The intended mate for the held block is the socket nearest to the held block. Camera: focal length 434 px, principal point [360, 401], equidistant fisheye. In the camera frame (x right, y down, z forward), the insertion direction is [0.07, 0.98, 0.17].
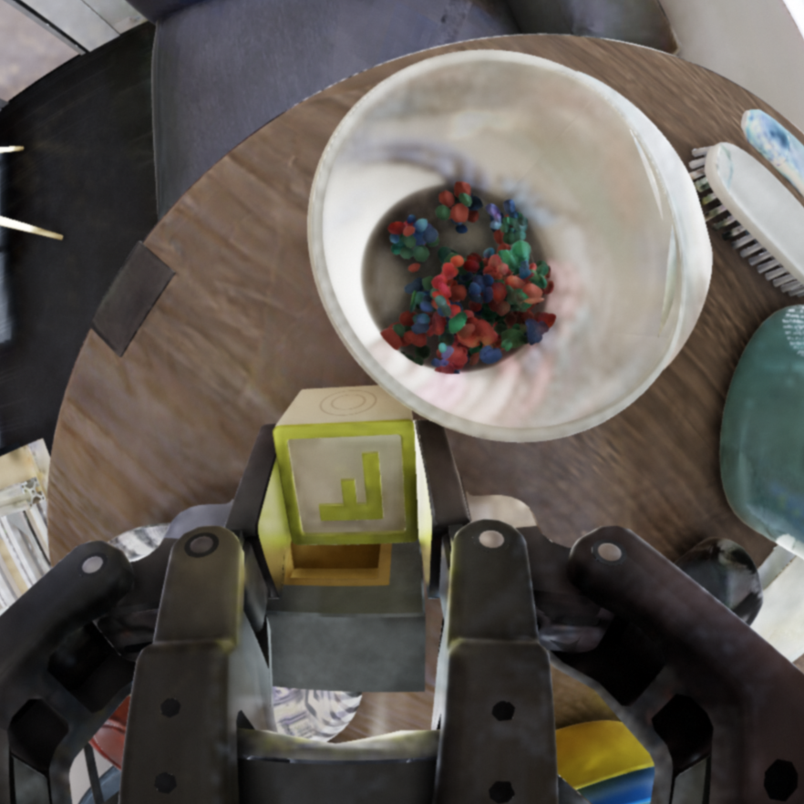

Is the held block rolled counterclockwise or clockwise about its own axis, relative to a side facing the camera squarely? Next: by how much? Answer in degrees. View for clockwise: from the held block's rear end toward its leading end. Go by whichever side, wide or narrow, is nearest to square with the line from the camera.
clockwise, 6°
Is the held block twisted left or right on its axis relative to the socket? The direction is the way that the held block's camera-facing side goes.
right
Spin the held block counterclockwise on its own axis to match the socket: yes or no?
no
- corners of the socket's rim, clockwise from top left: [287, 521], [383, 519], [376, 578], [255, 576]
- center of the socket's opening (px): [325, 546]
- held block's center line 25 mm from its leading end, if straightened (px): [351, 415]
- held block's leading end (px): [358, 510]
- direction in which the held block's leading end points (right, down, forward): [0.07, 0.96, 0.28]
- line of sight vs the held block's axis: 59°
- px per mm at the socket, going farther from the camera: 1.7
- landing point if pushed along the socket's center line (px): [361, 548]
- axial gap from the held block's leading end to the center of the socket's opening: 11 mm
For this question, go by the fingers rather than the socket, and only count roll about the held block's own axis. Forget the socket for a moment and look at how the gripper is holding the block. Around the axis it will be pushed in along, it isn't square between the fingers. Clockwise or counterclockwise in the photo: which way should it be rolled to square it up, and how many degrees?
counterclockwise, 3 degrees
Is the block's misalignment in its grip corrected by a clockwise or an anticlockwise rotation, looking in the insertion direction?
Anticlockwise
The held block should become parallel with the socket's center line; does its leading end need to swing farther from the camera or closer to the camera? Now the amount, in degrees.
closer, 6°
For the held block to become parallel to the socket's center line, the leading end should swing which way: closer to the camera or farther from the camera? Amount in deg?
closer, 6°
